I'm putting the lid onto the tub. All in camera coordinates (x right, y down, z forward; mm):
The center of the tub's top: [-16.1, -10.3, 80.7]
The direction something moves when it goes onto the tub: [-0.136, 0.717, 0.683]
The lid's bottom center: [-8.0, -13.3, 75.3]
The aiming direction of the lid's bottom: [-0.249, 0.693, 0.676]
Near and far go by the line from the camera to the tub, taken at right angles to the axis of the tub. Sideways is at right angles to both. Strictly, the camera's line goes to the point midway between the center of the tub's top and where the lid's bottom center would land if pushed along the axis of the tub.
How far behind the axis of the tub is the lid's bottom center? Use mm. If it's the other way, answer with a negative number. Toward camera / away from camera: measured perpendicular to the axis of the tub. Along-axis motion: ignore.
-2.4
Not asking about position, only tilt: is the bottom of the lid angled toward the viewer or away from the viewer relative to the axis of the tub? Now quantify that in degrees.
Away, 1°
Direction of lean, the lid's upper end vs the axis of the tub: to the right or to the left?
Right
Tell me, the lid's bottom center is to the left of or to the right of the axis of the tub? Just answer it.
Right
